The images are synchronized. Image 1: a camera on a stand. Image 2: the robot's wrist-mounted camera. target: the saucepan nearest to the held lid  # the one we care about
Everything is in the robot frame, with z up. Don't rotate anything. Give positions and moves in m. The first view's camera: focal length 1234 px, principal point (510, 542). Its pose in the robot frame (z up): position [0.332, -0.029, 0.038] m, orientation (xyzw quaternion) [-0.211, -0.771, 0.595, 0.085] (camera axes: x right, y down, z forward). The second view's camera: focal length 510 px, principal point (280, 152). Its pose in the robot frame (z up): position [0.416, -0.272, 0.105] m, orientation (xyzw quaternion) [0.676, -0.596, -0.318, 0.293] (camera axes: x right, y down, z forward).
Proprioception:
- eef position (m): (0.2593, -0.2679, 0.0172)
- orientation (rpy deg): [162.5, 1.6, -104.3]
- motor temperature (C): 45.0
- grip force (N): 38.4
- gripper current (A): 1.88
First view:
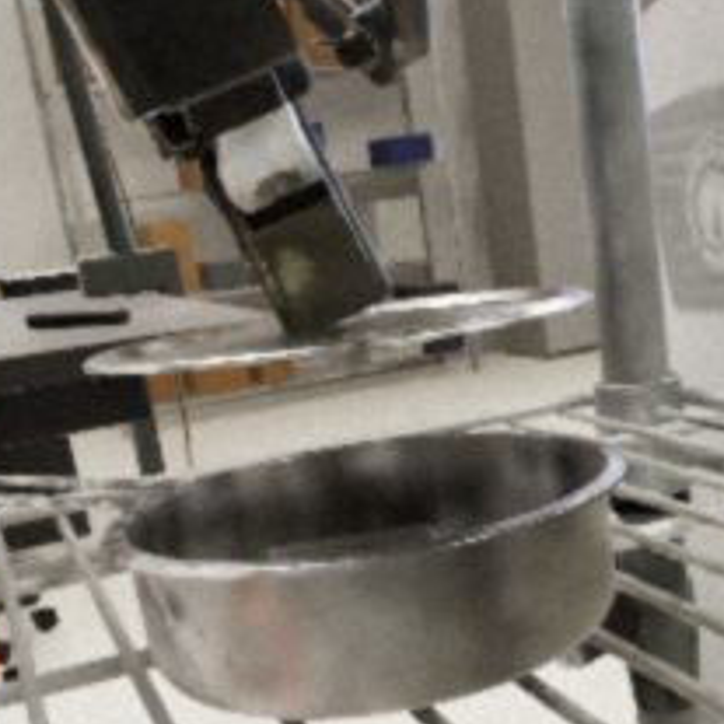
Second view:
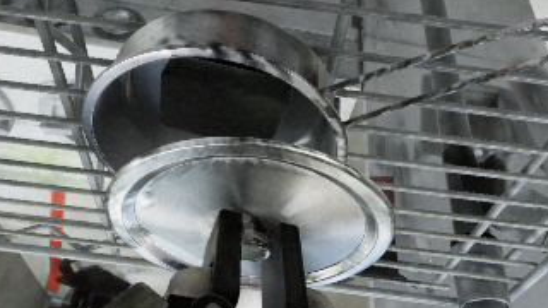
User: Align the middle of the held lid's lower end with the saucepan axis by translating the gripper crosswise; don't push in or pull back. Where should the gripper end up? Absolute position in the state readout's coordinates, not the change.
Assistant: (0.2647, -0.2511, 0.0172)
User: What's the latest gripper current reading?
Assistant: 1.88 A
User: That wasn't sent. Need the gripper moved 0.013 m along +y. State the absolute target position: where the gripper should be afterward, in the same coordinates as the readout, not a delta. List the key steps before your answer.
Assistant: Now at (0.2593, -0.2679, 0.0172)
Move by (0.0000, 0.0130, 0.0000)
x: 0.2593 + 0.0000 = 0.2593
y: -0.2679 + 0.0130 = -0.2549
z: 0.0172 + 0.0000 = 0.0172
Final answer: (0.2593, -0.2549, 0.0172)
